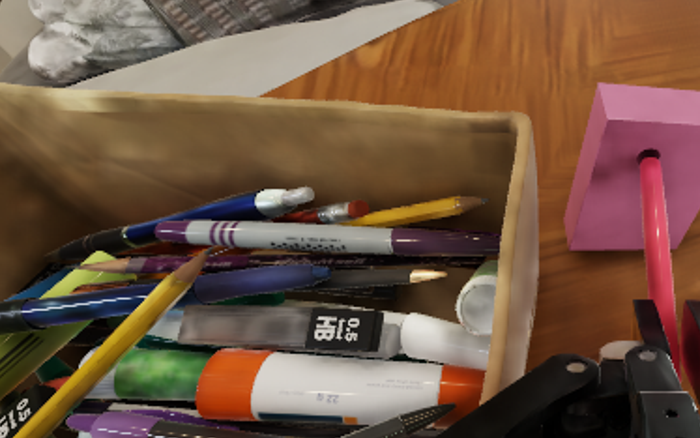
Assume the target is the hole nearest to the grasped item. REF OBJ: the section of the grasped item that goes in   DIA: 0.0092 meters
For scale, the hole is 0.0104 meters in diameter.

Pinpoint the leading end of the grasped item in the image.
(649, 161)
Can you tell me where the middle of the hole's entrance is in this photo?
(648, 157)
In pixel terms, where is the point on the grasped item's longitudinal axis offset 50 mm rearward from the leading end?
(658, 260)
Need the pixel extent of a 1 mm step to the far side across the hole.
1.6
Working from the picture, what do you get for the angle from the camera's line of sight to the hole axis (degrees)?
47°
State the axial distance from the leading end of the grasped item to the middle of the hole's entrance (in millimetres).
2.5 mm
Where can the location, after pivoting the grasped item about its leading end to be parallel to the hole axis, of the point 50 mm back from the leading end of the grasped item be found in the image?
(678, 257)
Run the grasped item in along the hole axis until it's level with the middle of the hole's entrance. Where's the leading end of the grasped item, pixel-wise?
(648, 157)
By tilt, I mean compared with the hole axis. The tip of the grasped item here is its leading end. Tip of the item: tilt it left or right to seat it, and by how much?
Left by 9°
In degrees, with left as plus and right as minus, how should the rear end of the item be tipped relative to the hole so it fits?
-9°
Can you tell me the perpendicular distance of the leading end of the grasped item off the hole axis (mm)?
0.1 mm
